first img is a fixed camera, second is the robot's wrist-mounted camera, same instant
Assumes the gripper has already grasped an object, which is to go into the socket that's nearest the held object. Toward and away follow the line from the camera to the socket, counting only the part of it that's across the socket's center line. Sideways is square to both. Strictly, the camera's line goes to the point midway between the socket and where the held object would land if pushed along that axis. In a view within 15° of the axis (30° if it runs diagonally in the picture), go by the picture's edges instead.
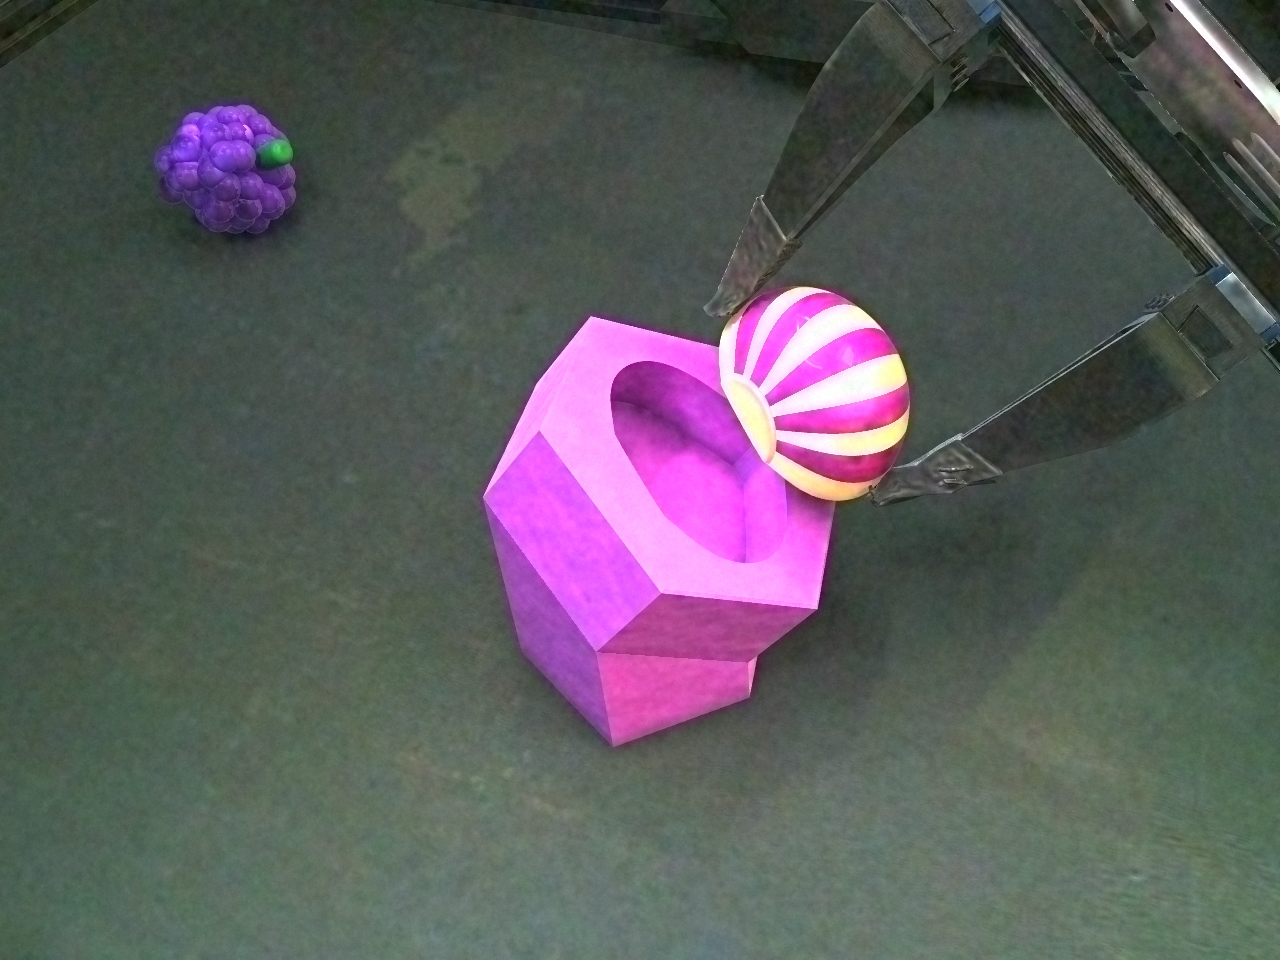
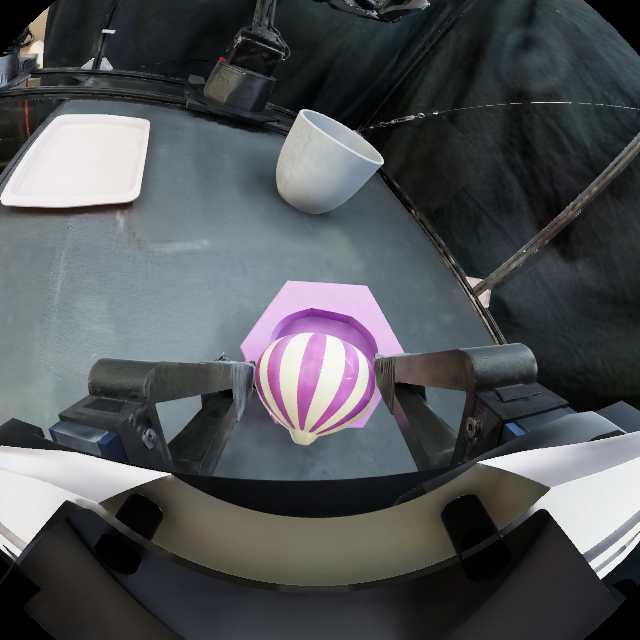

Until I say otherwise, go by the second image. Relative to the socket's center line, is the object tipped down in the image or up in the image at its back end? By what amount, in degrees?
up, 17 deg
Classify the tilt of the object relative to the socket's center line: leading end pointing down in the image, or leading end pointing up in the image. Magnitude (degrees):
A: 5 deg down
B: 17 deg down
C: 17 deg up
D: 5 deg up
B
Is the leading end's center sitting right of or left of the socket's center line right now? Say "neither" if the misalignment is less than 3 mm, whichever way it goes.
left
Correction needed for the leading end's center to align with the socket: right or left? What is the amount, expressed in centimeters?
right, 0.5 cm
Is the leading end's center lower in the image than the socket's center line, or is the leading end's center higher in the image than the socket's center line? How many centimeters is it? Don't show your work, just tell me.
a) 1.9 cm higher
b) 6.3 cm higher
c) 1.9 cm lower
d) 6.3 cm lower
c
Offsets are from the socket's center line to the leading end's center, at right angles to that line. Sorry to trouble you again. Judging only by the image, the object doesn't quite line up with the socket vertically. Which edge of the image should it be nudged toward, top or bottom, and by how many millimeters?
Top, 19 mm
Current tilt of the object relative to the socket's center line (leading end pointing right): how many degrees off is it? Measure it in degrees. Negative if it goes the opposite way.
2
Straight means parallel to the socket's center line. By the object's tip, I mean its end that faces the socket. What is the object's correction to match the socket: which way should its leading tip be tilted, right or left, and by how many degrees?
Left, 2 degrees
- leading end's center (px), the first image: (804, 400)
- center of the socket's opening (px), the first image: (702, 457)
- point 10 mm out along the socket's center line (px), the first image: (725, 435)
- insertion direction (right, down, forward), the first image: [-0.53, 0.54, 0.65]
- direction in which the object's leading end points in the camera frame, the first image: [-0.36, 0.39, 0.85]
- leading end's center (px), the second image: (314, 386)
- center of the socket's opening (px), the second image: (323, 352)
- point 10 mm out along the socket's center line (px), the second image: (324, 349)
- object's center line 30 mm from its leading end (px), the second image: (312, 361)
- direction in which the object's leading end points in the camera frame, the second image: [0.00, 0.52, 0.86]
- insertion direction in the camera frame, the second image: [-0.03, 0.24, 0.97]
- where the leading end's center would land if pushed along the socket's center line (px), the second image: (314, 386)
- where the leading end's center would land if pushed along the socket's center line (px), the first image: (753, 449)
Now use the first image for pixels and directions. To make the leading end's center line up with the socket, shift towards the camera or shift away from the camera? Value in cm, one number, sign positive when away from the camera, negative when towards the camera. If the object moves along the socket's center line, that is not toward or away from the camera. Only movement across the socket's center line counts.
-1.8
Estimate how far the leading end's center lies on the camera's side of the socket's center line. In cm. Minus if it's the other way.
-1.8
